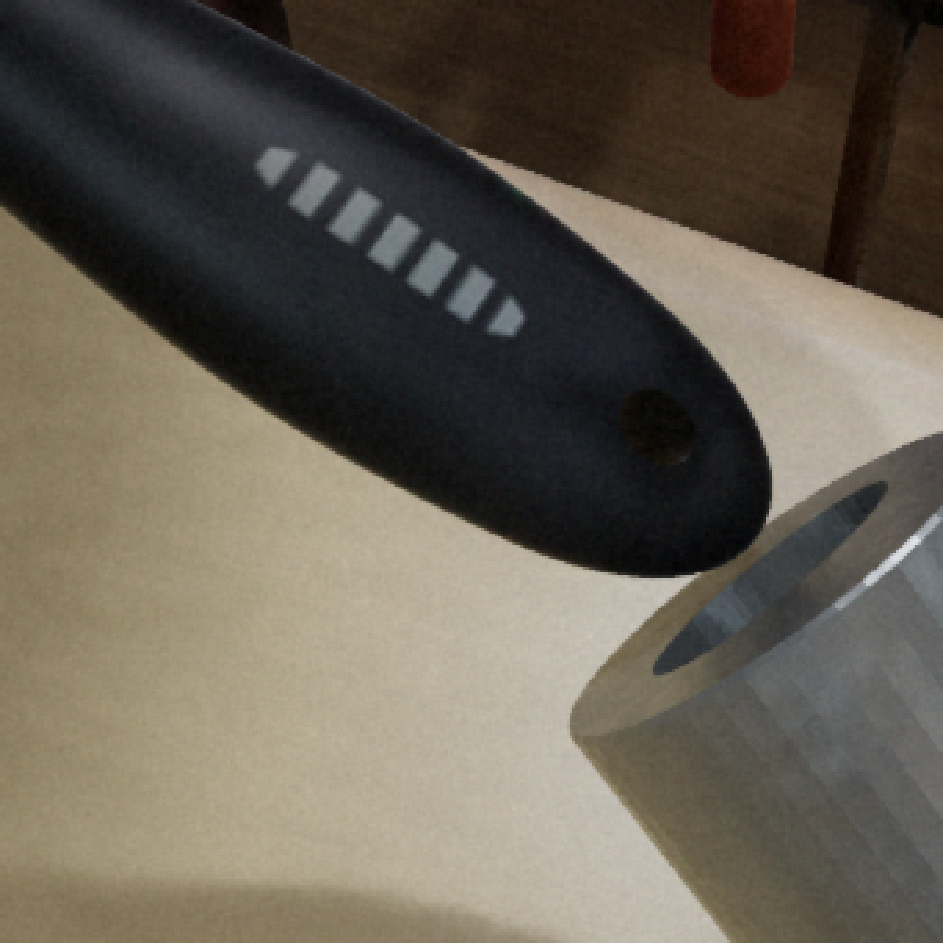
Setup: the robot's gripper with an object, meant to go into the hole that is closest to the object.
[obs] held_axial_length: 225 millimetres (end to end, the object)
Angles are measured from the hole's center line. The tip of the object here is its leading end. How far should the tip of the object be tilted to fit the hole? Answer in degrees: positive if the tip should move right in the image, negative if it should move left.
-21°
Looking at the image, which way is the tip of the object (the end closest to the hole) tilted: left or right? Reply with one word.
right
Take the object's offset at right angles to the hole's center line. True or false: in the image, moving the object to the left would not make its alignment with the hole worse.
True
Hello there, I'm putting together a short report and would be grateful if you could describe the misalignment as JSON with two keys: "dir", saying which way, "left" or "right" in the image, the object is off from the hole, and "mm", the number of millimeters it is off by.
{"dir": "right", "mm": 1}
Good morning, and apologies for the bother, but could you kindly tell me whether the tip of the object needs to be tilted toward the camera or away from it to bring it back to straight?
Toward
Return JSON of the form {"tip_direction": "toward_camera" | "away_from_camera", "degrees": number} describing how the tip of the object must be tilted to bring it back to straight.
{"tip_direction": "toward_camera", "degrees": 2}
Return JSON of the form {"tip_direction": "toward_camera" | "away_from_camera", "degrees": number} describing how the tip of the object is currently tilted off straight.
{"tip_direction": "away_from_camera", "degrees": 2}
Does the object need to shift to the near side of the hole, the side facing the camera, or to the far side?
near
